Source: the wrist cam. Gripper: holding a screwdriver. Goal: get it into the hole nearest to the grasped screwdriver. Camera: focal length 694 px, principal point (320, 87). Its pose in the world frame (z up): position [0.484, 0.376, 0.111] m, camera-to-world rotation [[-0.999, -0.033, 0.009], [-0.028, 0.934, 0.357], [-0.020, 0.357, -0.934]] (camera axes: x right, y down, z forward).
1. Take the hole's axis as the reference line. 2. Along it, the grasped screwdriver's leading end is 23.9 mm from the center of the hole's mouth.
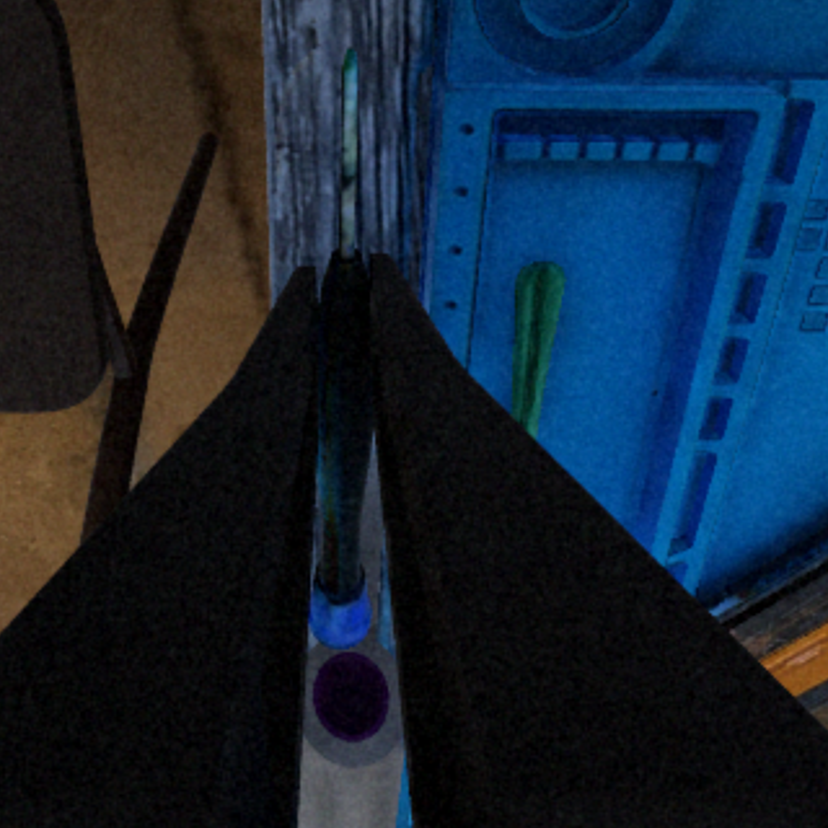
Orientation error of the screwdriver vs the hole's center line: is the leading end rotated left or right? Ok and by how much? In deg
1.3 degrees right

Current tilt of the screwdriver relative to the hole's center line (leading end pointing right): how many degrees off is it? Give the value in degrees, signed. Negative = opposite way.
1.3

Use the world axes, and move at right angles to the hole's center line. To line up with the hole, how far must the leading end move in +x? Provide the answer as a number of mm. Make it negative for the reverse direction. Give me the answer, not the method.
-3.4

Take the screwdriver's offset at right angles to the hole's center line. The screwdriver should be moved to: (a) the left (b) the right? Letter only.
b

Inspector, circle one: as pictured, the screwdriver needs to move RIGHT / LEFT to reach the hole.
Right

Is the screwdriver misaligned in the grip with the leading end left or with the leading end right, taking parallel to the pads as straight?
Left

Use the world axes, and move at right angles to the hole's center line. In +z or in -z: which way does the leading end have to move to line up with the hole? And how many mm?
0.4 mm +z

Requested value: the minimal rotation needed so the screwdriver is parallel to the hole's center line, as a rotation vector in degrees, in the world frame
[0, 0, -1]

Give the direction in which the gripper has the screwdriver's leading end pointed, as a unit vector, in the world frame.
[-0.02, 1.00, 0.00]

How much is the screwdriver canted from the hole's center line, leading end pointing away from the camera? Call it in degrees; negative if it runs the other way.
0.2

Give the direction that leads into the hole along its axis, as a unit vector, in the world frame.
[0.00, 1.00, 0.00]
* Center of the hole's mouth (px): (351, 694)
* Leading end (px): (339, 617)
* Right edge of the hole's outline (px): (384, 699)
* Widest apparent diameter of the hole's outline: 78 px
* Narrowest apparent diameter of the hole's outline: 65 px
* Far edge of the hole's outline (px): (353, 657)
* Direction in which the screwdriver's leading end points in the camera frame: [0.00, 0.93, 0.36]
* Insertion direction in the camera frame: [-0.03, 0.93, 0.36]
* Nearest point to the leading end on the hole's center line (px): (356, 619)
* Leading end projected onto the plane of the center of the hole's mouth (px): (334, 691)
